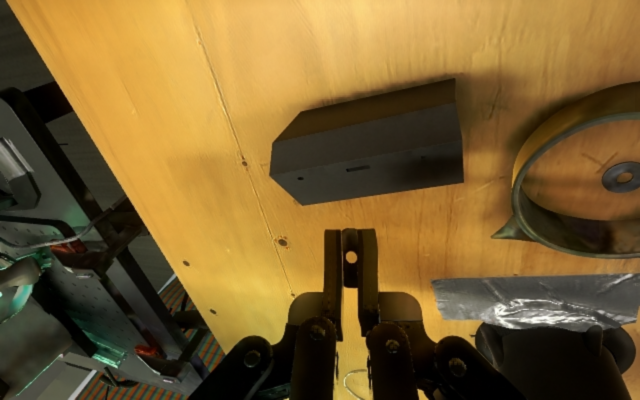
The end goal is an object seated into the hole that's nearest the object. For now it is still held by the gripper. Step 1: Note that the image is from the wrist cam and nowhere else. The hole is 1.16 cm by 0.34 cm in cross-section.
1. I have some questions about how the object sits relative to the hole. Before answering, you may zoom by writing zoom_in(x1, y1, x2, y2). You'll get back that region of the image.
zoom_in(260, 130, 430, 300)
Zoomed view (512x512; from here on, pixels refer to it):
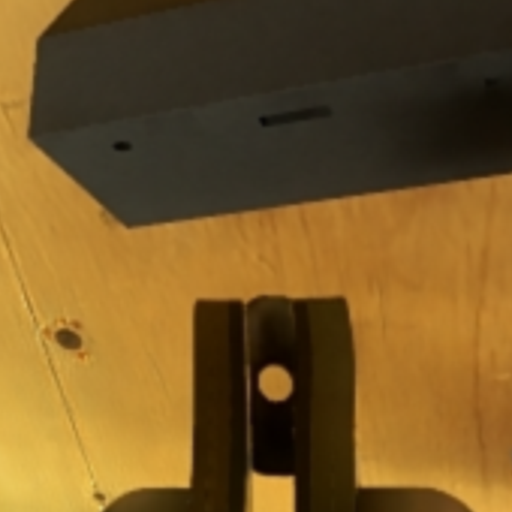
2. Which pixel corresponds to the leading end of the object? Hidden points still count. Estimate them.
(274, 296)
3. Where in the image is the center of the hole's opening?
(295, 116)
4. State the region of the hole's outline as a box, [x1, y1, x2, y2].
[257, 105, 333, 127]
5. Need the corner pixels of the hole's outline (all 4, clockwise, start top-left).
(257, 117), (328, 105), (333, 115), (263, 127)
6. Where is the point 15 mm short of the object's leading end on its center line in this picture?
(275, 397)
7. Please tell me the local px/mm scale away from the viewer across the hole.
3.1
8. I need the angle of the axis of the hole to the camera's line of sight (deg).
60.3
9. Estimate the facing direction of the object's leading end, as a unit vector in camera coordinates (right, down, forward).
[0.03, -0.91, 0.41]
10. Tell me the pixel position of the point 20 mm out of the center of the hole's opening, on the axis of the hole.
(298, 232)
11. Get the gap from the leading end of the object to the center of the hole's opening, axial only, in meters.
0.0305
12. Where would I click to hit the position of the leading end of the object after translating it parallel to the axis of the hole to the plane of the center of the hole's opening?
(271, 115)
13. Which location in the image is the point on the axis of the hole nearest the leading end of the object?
(300, 298)
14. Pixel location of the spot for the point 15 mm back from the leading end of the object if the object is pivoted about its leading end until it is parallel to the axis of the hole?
(276, 397)
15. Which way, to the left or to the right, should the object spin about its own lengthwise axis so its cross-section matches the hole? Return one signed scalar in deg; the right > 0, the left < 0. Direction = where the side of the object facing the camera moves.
-27.0
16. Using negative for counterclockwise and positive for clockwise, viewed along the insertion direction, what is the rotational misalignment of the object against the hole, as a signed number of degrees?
+27.0°
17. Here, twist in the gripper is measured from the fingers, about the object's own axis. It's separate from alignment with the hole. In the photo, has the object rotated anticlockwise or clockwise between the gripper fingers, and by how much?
It has rotated 10.1° clockwise between the fingers.
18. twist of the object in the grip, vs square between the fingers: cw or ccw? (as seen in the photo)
cw
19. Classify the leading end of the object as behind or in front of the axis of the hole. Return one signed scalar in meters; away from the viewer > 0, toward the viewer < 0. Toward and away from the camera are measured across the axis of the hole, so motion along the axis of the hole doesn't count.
-0.0007
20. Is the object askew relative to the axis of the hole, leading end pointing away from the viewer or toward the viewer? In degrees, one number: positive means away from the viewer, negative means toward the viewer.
0.0
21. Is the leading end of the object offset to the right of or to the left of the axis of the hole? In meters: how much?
0.0038 m left
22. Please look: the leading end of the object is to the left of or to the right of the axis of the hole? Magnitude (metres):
0.0038 m left
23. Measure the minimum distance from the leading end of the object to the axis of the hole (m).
0.0039
